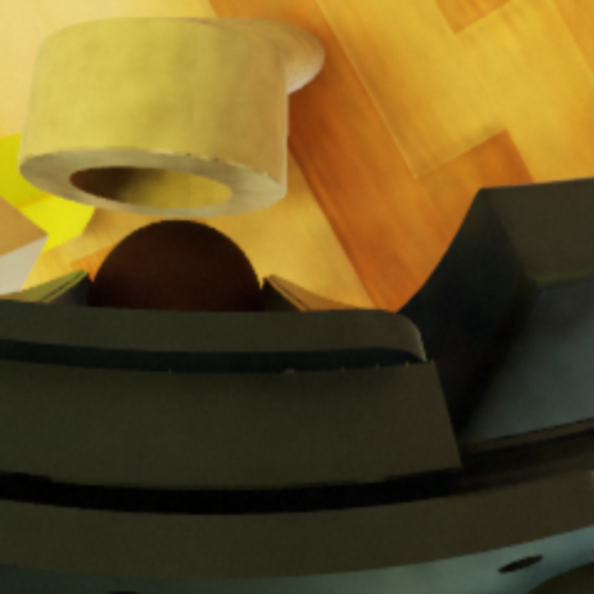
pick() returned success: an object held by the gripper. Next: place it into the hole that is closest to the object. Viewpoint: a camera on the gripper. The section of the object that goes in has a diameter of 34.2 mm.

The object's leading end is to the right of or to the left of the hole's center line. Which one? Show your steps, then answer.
Leading end at (183, 220), hole at (150, 189)
Gap along the axis ≈ 5.9 mm
Pushed straight in, it lands at (185, 196)
Its miss has a component of 35.7 px right
Scale that way ≈ 4.42 px/mm
Offset = 35.7 / 4.42 = 8.1 mm
Answer: right

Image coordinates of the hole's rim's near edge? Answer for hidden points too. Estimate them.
(150, 168)

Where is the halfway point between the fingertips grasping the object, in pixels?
(172, 288)

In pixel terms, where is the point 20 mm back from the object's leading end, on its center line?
(176, 306)

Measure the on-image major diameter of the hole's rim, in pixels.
164 px

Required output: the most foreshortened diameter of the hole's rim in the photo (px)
38 px

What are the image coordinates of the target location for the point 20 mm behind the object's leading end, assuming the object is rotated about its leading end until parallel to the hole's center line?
(177, 306)
